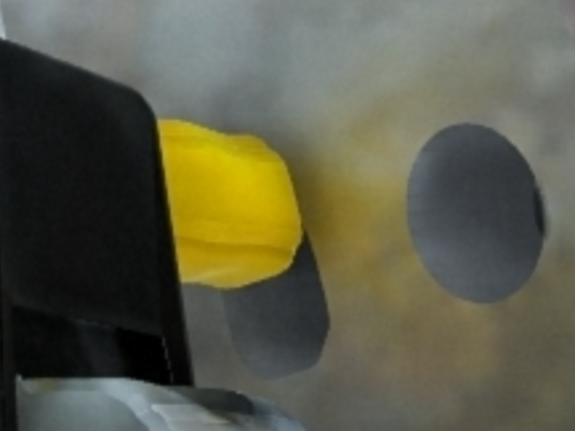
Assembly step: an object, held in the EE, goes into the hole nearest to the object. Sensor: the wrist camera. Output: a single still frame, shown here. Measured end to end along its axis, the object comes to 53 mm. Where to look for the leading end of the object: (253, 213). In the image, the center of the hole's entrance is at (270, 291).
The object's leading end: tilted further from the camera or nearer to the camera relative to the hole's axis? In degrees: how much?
further, 15 deg
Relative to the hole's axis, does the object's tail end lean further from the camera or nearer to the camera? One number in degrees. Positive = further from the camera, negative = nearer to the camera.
-15
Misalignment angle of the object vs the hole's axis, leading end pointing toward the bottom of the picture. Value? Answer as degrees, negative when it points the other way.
5
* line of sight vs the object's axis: 35 deg
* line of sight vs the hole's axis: 49 deg
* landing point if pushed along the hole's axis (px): (267, 213)
